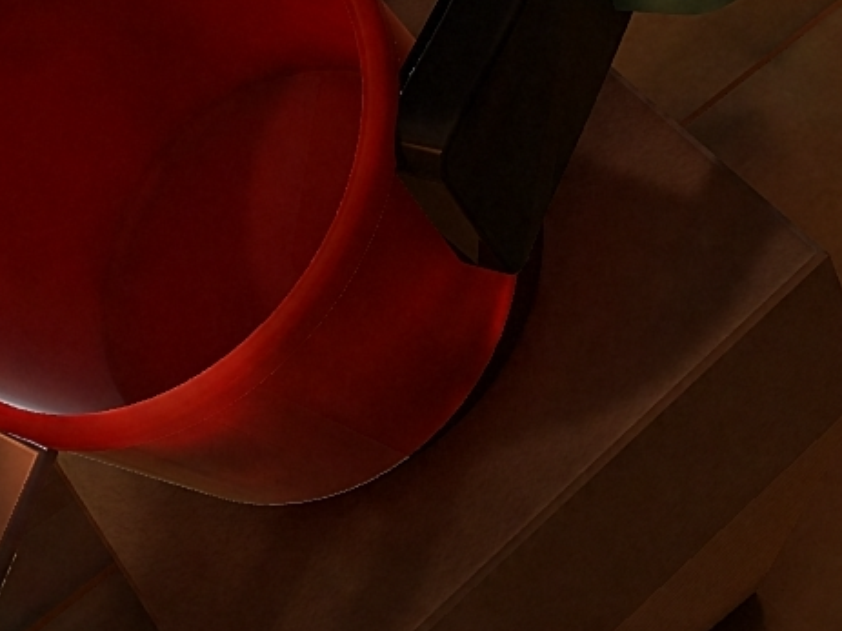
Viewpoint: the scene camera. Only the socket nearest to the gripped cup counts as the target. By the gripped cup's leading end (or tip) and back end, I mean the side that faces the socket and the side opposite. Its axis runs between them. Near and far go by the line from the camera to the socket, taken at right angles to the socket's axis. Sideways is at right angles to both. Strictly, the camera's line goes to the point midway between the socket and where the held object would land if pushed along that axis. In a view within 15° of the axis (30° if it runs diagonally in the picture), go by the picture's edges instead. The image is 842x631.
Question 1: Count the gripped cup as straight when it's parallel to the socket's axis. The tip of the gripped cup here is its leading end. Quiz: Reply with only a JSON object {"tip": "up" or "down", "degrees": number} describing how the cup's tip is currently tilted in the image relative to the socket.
{"tip": "up", "degrees": 4}
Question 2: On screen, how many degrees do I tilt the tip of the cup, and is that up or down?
4°, down
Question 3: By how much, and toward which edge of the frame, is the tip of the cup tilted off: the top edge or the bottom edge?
4° toward the top edge
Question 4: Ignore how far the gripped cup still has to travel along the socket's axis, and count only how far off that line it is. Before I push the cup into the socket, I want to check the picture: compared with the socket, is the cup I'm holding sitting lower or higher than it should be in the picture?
lower
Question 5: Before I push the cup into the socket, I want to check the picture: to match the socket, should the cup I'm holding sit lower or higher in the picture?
higher
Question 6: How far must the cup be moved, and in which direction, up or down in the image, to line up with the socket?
1.7 mm up
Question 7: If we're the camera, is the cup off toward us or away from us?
toward us
